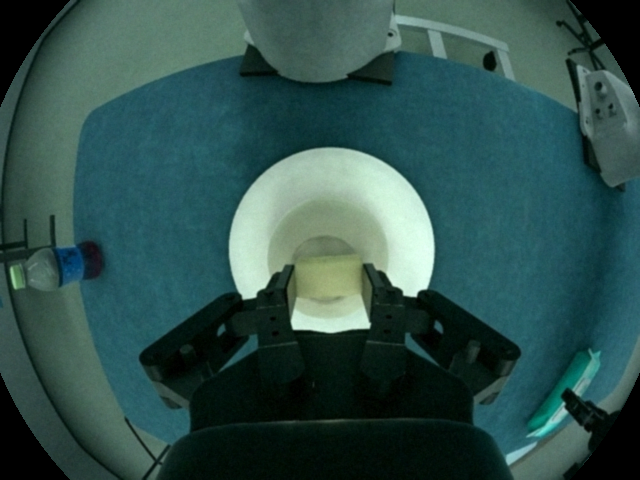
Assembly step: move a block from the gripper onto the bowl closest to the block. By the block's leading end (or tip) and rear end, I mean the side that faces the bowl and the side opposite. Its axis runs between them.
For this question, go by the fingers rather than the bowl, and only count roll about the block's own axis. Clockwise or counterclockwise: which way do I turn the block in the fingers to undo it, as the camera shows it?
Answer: clockwise

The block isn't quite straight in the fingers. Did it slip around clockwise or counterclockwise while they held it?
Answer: It slipped around counterclockwise, 3 degrees.

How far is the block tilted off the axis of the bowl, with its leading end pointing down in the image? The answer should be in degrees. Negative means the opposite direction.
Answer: -5

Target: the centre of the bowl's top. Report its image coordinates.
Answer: (324, 270)

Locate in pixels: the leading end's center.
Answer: (328, 272)

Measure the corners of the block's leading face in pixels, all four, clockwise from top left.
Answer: (295, 257), (359, 253), (360, 286), (299, 290)

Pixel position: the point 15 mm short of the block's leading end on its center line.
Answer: (329, 280)

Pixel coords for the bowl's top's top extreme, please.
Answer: (324, 235)

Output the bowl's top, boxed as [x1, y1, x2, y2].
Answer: [290, 236, 358, 302]

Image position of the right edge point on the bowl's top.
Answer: (358, 270)

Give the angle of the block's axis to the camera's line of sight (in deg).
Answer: 19°

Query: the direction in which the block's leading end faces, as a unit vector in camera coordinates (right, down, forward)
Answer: [0.02, -0.20, 0.98]

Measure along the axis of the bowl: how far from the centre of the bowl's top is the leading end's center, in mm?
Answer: Unclear when looking along the axis: about 6 to 24 mm. A side view would help.

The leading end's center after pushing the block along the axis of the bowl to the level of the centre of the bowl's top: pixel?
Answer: (329, 269)

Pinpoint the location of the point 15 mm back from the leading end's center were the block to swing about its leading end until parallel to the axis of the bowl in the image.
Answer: (327, 278)

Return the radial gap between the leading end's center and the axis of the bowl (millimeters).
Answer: 4 mm
